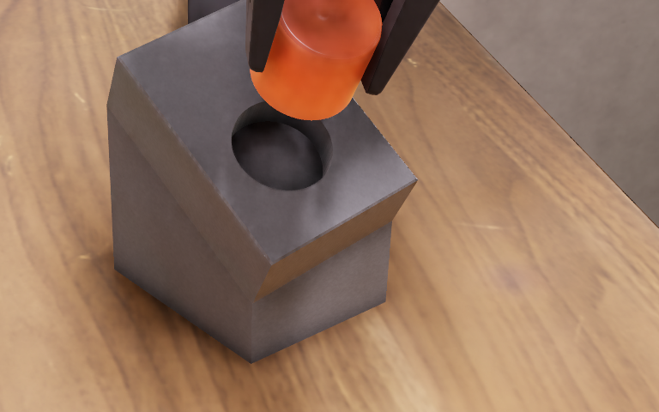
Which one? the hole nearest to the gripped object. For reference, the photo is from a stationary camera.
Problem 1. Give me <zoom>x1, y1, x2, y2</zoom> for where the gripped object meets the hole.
<zoom>140, 0, 440, 300</zoom>
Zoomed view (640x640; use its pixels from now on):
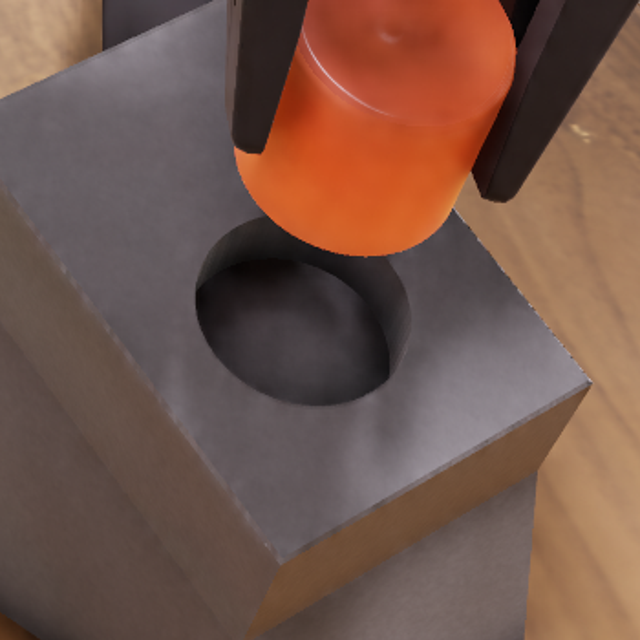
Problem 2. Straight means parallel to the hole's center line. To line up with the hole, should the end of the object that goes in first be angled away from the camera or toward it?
away
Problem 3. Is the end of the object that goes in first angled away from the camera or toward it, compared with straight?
toward
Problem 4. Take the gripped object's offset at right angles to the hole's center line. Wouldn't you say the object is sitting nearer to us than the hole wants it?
Yes
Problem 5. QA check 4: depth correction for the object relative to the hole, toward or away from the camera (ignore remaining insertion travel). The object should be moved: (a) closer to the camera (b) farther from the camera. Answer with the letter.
b
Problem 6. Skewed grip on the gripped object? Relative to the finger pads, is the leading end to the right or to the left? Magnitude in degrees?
0°
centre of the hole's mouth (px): (304, 308)
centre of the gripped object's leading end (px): (347, 159)
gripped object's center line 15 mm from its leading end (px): (380, 84)
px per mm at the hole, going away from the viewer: 6.6
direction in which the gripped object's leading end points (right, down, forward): [-0.27, 0.48, 0.83]
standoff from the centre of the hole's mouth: 34.2 mm
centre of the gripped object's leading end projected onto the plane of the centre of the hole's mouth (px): (283, 305)
